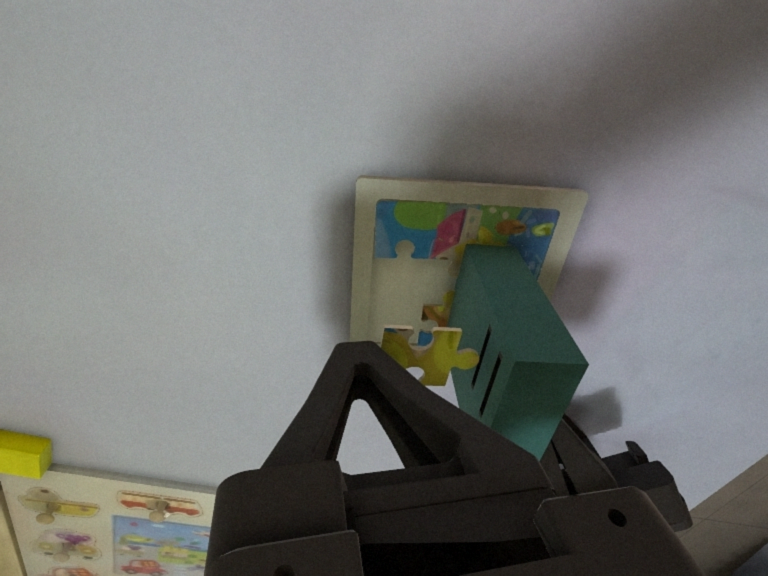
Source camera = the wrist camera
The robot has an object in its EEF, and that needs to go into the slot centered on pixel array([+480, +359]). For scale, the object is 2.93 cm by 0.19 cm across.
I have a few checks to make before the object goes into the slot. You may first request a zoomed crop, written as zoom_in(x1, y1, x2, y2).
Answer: zoom_in(350, 240, 530, 420)
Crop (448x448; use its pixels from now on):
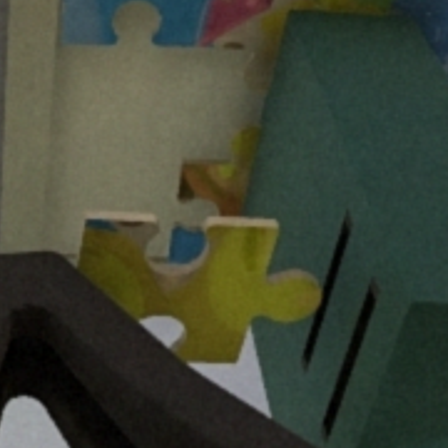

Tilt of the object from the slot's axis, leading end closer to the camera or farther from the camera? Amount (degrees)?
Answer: Farther, 4 degrees

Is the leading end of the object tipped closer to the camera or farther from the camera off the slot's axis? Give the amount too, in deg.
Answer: Farther, 4 degrees

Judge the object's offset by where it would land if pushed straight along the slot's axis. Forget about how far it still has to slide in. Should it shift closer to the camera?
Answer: No

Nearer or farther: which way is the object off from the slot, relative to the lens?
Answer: Nearer

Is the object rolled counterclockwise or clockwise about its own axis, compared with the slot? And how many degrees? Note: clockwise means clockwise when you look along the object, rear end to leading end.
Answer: 0 degrees
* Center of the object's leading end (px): (319, 297)
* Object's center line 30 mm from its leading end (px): (133, 290)
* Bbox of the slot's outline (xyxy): [303, 218, 349, 367]
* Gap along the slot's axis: 4 mm
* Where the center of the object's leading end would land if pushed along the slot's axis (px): (342, 298)
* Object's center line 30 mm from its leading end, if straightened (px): (131, 288)
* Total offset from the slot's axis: 8 mm
